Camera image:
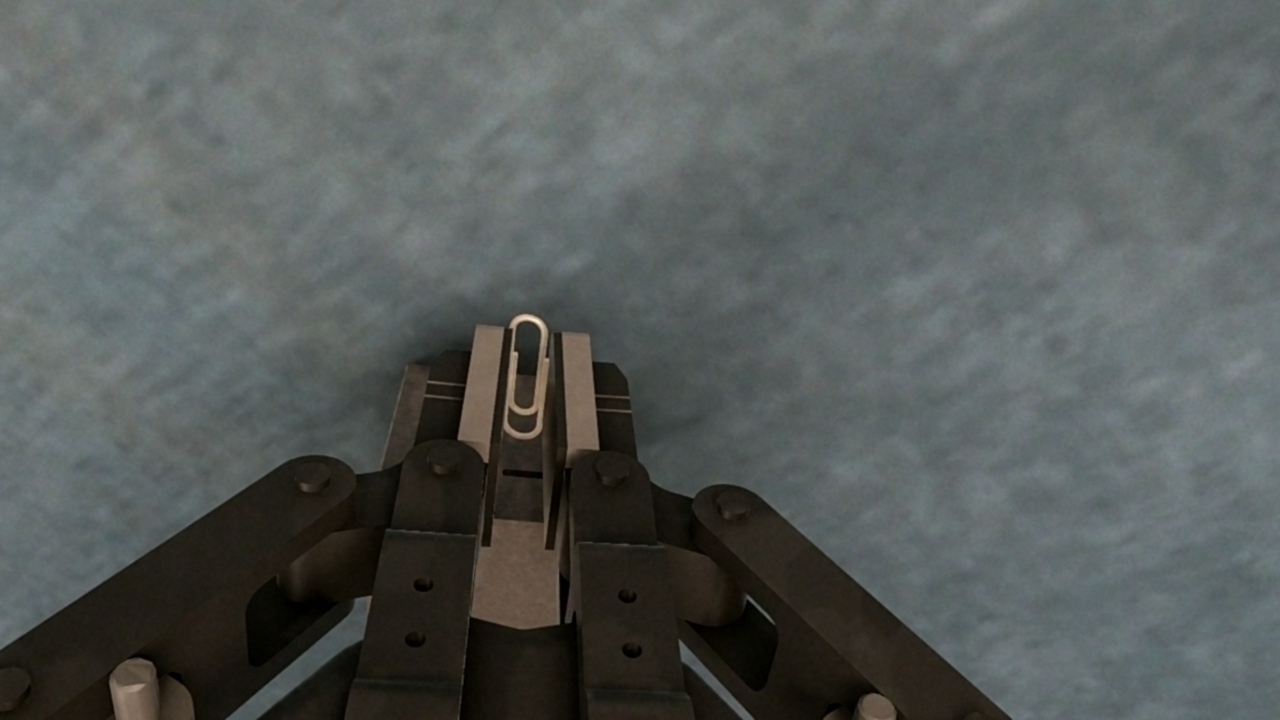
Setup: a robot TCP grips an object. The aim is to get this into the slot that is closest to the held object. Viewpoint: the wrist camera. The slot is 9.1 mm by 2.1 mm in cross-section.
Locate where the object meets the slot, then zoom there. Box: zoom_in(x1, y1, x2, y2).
zoom_in(420, 280, 630, 490)
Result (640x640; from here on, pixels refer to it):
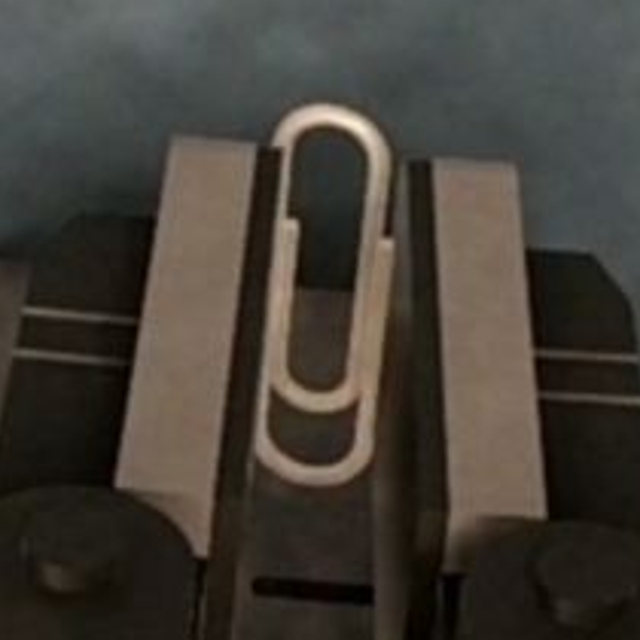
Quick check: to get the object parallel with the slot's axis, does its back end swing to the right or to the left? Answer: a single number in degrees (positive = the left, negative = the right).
0
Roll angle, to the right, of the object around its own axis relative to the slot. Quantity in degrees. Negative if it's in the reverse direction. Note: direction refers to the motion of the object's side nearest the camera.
-10
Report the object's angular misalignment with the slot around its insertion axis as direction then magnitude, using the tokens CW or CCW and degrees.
CW 10
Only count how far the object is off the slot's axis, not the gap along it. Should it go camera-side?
Yes.
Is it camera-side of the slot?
No.
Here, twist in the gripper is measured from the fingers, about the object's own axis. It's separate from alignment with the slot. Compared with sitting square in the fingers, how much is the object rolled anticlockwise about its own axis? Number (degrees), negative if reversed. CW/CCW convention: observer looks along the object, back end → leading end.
-12
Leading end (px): (305, 481)
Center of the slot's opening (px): (321, 591)
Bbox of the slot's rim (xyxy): [249, 575, 392, 608]
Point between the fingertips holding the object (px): (326, 341)
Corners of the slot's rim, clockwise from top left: (251, 575), (392, 587), (391, 608), (249, 595)
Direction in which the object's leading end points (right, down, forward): [-0.14, 0.82, 0.55]
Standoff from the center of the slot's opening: 5.4 mm
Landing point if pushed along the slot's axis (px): (298, 546)
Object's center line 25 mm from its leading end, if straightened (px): (336, 155)
